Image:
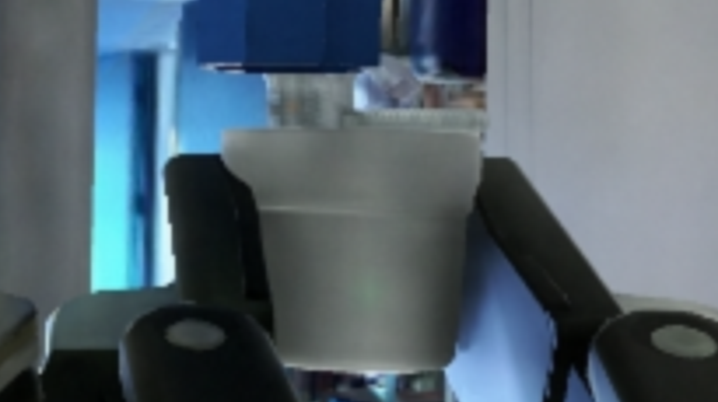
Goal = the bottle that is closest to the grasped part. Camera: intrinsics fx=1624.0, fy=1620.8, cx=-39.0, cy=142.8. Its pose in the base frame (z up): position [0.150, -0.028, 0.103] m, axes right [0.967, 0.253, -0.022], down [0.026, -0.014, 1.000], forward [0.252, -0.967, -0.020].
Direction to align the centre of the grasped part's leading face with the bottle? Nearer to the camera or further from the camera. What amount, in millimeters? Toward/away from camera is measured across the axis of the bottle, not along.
Hard to tell from this view: probably between 0.0 mm and 23.0 mm further. I'd look again from closer, or from another side.
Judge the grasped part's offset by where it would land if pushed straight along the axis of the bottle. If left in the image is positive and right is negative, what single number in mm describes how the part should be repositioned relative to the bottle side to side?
+6.2 mm
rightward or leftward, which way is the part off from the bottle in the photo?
rightward
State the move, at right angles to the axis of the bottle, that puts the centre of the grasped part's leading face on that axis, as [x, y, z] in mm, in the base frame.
[-1.3, -11.2, 0.0]
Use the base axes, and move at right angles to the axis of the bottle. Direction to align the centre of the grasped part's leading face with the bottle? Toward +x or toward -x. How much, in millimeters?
-x, 1.3 mm
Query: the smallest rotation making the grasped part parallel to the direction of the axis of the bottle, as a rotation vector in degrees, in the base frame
[0, 0, 0]
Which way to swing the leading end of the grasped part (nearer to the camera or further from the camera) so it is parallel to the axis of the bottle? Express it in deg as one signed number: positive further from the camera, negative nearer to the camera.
0
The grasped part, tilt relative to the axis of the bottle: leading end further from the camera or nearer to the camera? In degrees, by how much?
0°
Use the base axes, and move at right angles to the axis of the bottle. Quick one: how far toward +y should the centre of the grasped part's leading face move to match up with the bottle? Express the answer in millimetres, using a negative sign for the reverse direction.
-11.2
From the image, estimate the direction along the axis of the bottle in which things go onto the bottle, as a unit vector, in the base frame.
[0.00, 0.00, -1.00]
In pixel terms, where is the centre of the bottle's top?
(289, 69)
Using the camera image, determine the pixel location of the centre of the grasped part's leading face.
(349, 131)
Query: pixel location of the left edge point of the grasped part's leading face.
(221, 129)
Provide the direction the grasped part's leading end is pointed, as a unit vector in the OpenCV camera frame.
[0.03, -1.00, 0.01]
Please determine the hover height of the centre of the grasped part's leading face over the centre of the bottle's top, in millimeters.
6.8 mm
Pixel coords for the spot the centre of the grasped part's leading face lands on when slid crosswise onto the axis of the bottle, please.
(287, 133)
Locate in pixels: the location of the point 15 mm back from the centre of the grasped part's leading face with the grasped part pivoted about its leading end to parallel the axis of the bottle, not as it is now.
(346, 280)
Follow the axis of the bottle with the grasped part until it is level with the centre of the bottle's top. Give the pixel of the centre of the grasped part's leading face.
(350, 63)
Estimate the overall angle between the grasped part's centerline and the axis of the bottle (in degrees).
0°
